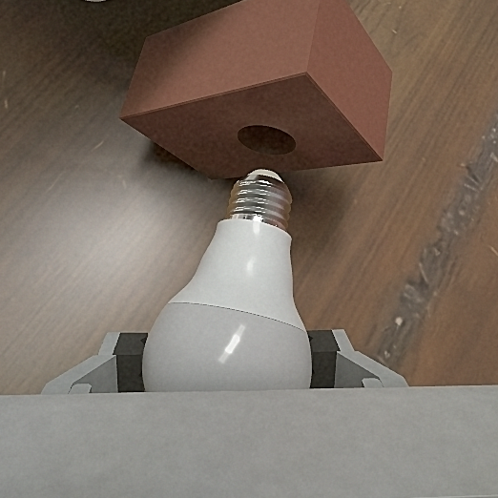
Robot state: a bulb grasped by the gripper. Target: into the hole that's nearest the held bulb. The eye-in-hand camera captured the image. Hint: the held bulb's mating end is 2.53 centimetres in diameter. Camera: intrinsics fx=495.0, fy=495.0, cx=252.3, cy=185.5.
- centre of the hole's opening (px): (266, 140)
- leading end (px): (266, 171)
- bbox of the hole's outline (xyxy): [237, 125, 296, 154]
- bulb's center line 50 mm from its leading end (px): (242, 288)
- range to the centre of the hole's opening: 21.9 cm
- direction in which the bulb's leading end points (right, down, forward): [0.19, -0.90, 0.40]
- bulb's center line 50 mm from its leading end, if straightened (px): (242, 289)
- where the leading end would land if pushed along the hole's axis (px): (273, 136)

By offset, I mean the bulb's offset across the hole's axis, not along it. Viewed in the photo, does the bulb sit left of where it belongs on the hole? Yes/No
No

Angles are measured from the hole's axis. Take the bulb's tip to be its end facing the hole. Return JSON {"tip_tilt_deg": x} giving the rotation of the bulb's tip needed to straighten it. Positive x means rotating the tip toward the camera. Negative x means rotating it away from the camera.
{"tip_tilt_deg": 2}

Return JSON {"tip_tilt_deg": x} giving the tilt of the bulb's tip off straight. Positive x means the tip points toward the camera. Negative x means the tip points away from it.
{"tip_tilt_deg": -2}

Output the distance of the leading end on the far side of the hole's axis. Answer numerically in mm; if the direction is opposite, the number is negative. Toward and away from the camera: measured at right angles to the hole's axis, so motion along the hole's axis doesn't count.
-6
